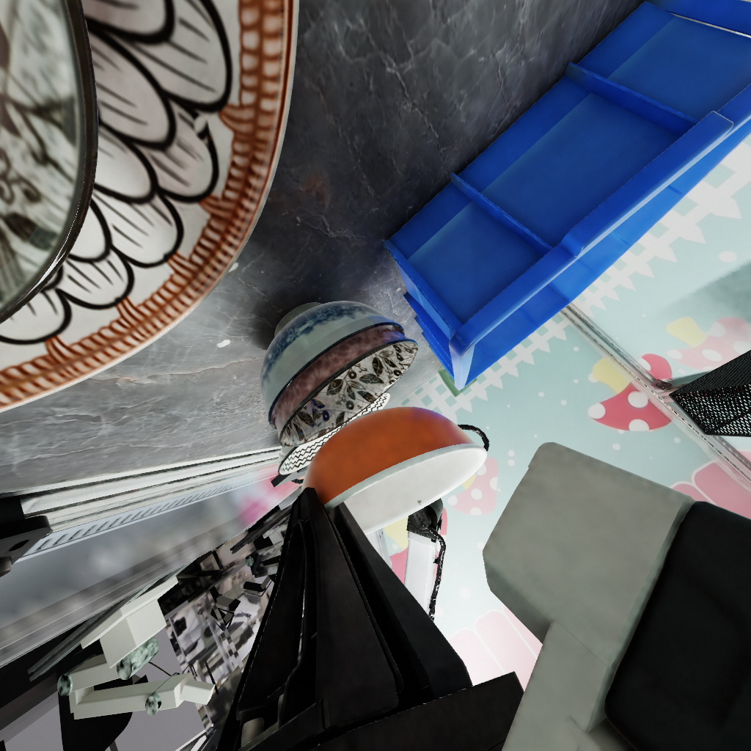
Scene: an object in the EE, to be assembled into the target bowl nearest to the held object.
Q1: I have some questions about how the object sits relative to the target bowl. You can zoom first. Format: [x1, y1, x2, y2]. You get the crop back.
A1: [220, 310, 490, 580]
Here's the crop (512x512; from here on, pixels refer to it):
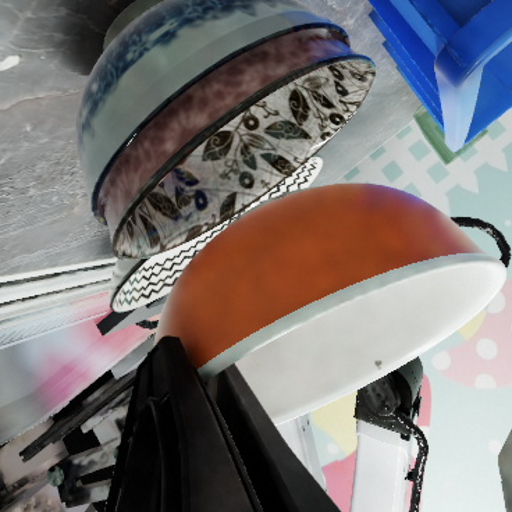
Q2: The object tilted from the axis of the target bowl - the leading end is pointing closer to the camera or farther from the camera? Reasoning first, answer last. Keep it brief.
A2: If it were straight, the object would be seen about 83° from end-on
It's seen about 65° from end-on
Its rear end leans 83 - 65 = 18° closer to the camera, so its leading end points farther from the camera
=> farther
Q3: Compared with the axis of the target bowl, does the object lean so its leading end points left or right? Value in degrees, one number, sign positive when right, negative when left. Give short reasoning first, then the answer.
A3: Leading end at (282, 229)
50 mm back along its center line: (341, 364)
If it were straight, that would be at (369, 348)
The difference has a component of 29.5 px left
At about 3.12 px/mm, that's 29.5 / 3.12 = 9.5 mm
Its rear end leans asin(9.5 / 50) = 11° that way, so its leading end points right
=> +11
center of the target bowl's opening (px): (255, 164)
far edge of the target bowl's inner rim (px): (271, 189)
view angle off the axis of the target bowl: 75°
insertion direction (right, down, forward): [-0.59, -0.76, 0.27]
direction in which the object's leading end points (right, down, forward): [-0.38, -0.73, 0.57]
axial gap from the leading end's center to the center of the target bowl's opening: 26.0 mm
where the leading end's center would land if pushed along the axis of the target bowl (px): (241, 173)
